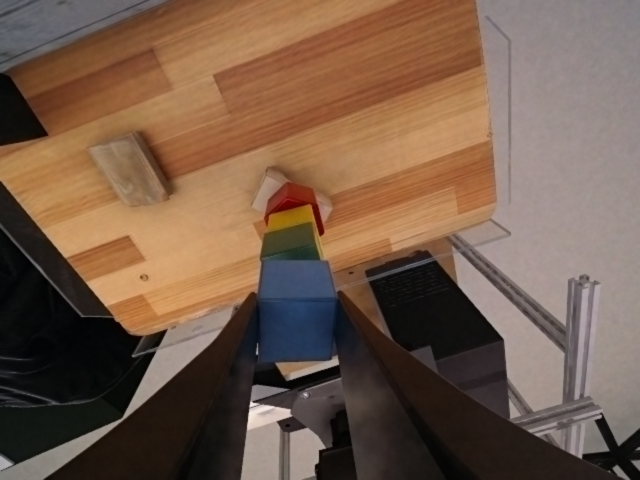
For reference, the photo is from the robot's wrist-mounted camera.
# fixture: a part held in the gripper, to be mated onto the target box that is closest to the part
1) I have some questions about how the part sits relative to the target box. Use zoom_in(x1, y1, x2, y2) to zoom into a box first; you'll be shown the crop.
zoom_in(220, 190, 400, 370)
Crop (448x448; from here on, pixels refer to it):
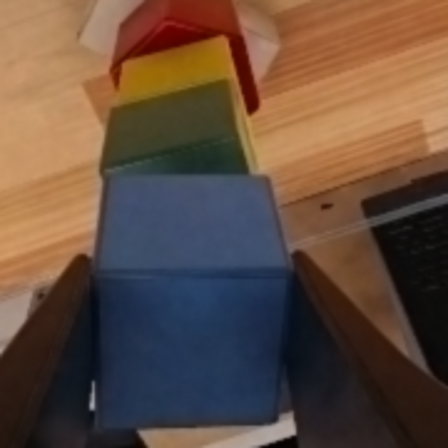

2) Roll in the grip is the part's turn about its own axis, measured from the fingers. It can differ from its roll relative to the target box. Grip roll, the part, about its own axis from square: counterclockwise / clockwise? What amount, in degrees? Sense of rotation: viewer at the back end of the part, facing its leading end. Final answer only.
Clockwise, 1°

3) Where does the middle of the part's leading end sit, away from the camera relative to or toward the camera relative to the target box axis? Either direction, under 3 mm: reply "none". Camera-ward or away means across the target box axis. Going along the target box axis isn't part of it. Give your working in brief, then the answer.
Leading end at (185, 246), target box at (186, 210)
Gap along the axis ≈ 20.1 mm
Pushed straight on, it lands at (184, 188)
Its miss has a component of 21.7 px toward the camera
Scale that way ≈ 4.2 px/mm
Offset = 21.7 / 4.2 = 5.2 mm
Answer: Toward

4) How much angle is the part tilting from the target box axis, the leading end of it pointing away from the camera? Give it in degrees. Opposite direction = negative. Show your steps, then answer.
If it were straight, the part would be seen about 35° from end-on
It's seen about 36° from end-on
Its back end leans 36 - 35 = 1° away from the camera, so its leading end points toward the camera
Answer: -1

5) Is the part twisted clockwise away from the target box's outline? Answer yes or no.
Yes

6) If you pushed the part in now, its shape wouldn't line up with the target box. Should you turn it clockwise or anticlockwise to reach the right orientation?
Turn it anticlockwise.

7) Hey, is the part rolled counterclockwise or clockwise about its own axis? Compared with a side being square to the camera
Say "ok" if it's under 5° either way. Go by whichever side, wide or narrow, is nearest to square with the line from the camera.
ok

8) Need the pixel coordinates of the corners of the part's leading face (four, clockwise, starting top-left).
(102, 172), (271, 172), (259, 311), (106, 314)

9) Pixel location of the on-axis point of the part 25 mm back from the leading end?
(190, 344)

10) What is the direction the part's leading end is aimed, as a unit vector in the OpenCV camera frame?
[-0.10, -0.45, 0.89]

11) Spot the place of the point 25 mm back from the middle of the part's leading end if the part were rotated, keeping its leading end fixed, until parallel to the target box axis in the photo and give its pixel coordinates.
(188, 343)

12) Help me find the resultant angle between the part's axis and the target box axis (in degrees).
1°
